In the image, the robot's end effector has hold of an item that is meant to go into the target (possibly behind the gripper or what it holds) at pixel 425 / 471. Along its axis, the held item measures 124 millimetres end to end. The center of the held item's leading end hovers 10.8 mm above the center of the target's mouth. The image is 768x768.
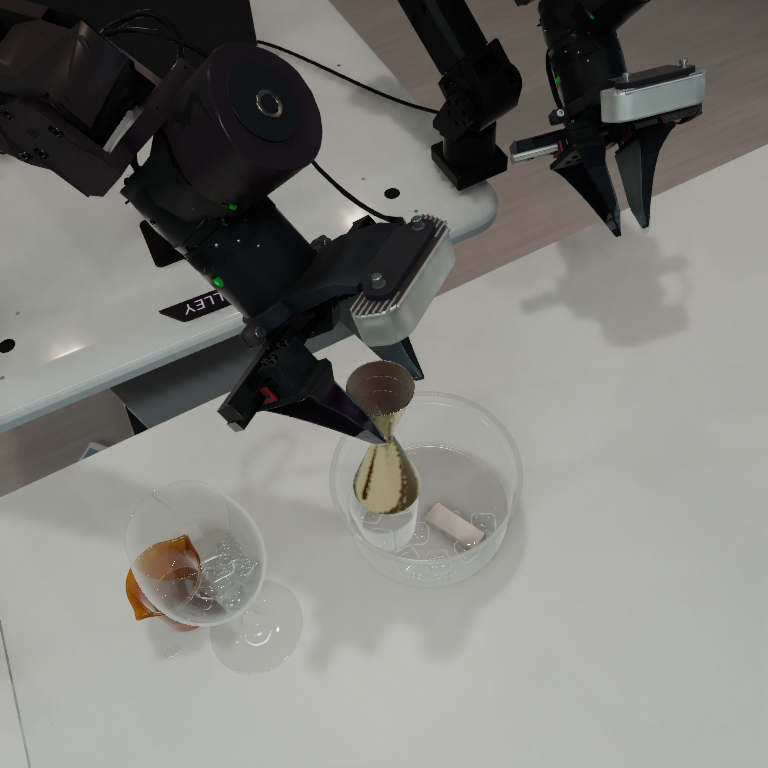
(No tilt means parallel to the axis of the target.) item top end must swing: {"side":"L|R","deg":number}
{"side":"L","deg":3}

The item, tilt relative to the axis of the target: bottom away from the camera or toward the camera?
toward

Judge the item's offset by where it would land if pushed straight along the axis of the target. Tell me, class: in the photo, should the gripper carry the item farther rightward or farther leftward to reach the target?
It should carry it farther rightward.

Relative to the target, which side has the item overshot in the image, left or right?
Left

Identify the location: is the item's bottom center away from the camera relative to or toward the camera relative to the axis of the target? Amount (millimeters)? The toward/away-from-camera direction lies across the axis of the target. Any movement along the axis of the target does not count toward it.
toward, 12.1 mm

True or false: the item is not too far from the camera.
True
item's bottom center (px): (387, 483)
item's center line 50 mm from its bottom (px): (384, 449)
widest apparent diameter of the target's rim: 183 px
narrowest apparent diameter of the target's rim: 163 px
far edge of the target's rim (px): (413, 395)
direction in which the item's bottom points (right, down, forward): [0.04, 0.60, 0.80]
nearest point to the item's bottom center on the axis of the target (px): (424, 464)
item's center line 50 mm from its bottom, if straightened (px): (381, 452)
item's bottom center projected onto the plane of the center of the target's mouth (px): (388, 489)
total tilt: 4°
